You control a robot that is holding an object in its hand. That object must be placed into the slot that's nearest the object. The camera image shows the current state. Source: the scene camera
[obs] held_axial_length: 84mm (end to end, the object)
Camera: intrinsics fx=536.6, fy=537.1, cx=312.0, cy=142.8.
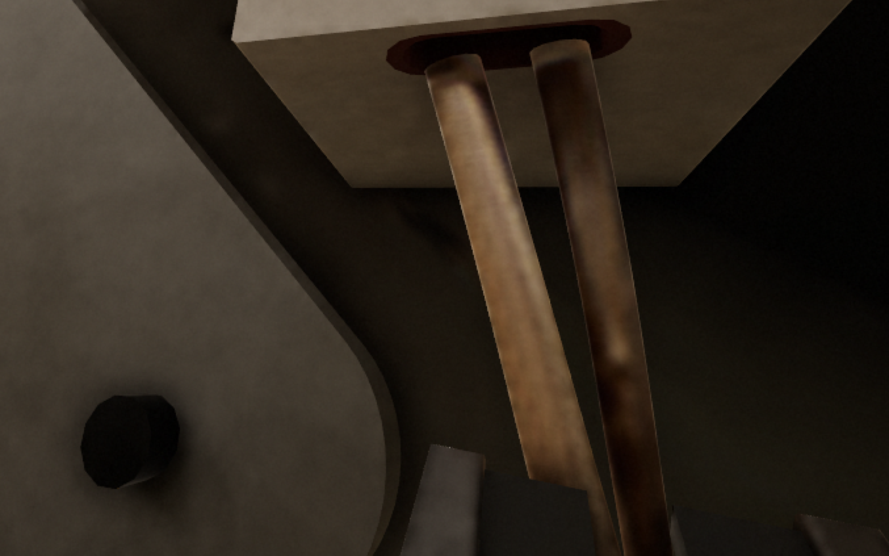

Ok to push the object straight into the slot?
Not yet. Tilt the object's tail end 8° left and 6° to the far side, pivoting on its leading end. Then slide it straight in.
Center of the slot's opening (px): (500,50)
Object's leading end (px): (502,53)
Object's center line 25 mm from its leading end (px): (541,217)
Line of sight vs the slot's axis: 59°
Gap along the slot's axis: 0.6 mm
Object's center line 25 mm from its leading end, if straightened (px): (509,225)
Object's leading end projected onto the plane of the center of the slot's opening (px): (502,49)
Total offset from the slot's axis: 0.3 mm
